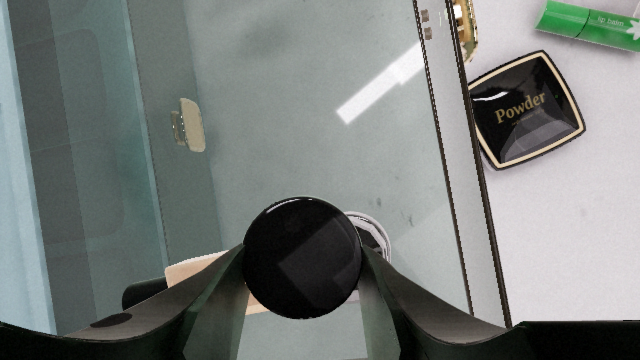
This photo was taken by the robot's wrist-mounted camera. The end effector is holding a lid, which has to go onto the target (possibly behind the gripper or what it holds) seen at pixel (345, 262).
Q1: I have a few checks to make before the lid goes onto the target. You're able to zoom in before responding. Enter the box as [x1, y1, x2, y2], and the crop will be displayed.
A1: [190, 110, 430, 350]
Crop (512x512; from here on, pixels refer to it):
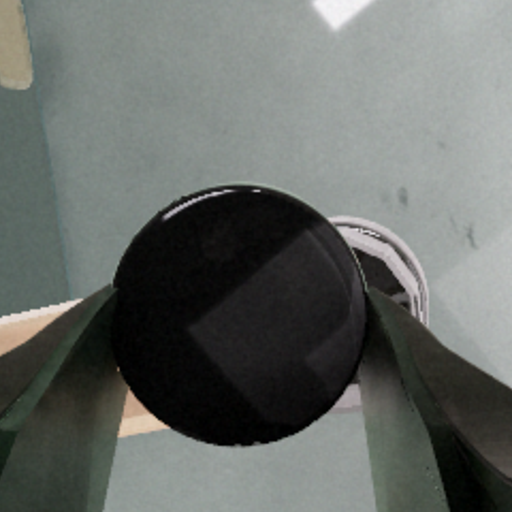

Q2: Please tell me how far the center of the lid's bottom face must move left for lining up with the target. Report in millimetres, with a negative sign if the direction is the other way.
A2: -15

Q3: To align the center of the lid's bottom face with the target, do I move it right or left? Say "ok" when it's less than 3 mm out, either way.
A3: right

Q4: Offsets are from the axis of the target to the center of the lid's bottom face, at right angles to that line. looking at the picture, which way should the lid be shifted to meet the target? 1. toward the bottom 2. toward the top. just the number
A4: 1

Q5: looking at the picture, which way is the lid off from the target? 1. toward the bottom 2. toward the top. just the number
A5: 2

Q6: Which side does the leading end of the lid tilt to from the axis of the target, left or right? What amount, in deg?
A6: 11° left

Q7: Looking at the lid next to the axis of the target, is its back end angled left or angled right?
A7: right

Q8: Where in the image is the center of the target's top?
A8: (330, 325)

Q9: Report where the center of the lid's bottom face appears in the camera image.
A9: (242, 298)

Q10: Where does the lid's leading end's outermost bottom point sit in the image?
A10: (242, 416)

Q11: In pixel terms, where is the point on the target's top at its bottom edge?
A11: (330, 416)

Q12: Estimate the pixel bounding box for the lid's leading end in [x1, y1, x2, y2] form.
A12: [125, 182, 358, 415]

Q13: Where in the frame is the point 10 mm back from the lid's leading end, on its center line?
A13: (240, 307)

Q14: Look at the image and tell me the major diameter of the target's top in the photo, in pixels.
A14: 184

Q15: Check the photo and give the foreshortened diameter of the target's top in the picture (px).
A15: 174

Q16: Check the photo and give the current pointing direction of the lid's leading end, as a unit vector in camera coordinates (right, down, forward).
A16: [-0.01, 0.03, 1.00]

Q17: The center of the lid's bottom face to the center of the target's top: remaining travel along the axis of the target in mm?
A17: Unclear from nearly end-on: probably 10 to 28 mm. A side view would settle it.

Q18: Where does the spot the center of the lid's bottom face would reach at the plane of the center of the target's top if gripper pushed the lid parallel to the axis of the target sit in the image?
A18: (263, 280)

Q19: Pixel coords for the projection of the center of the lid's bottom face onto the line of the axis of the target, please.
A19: (318, 349)

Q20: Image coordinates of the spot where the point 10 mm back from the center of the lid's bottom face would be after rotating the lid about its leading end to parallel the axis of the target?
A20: (229, 309)

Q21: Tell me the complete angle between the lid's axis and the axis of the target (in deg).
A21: 11
